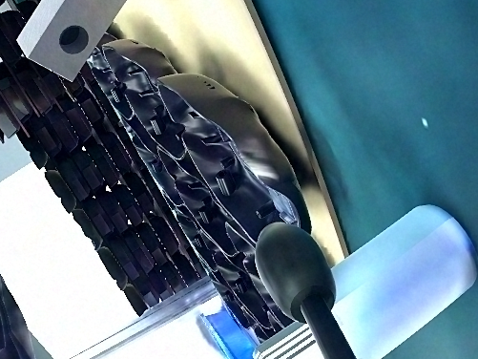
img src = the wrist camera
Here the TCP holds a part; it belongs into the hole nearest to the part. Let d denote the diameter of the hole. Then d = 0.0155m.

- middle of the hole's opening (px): (74, 39)
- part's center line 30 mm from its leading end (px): (313, 313)
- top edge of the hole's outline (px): (73, 25)
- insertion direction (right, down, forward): [-0.37, -0.53, 0.76]
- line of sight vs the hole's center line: 21 degrees
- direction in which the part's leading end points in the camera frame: [-0.03, -0.42, 0.91]
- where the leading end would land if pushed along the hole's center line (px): (78, 36)
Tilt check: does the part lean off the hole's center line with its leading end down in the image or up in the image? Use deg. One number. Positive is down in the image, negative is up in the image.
+10
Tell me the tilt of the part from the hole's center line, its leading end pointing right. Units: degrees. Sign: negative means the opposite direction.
+19
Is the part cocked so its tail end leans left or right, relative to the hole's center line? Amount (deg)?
left, 19 degrees
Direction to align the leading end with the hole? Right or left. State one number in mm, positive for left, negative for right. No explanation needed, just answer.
+2.2
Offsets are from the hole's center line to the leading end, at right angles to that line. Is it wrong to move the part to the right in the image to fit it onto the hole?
Yes
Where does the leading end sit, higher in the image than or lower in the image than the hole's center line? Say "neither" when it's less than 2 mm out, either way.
neither
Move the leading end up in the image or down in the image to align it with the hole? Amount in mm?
down, 1.5 mm
